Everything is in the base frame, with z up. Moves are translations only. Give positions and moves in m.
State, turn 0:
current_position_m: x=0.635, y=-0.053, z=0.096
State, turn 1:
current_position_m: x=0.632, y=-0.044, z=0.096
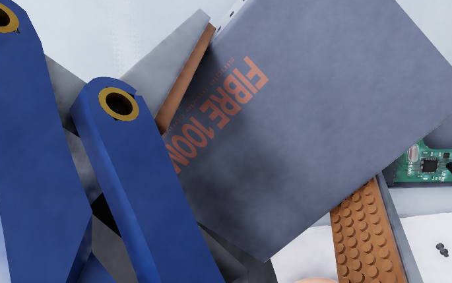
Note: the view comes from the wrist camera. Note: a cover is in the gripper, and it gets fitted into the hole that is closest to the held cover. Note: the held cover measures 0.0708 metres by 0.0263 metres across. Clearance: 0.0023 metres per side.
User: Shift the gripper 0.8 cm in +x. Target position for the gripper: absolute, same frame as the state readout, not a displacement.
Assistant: x=0.640, y=-0.044, z=0.096

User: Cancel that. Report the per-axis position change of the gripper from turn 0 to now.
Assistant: x=-0.003, y=0.009, z=0.000
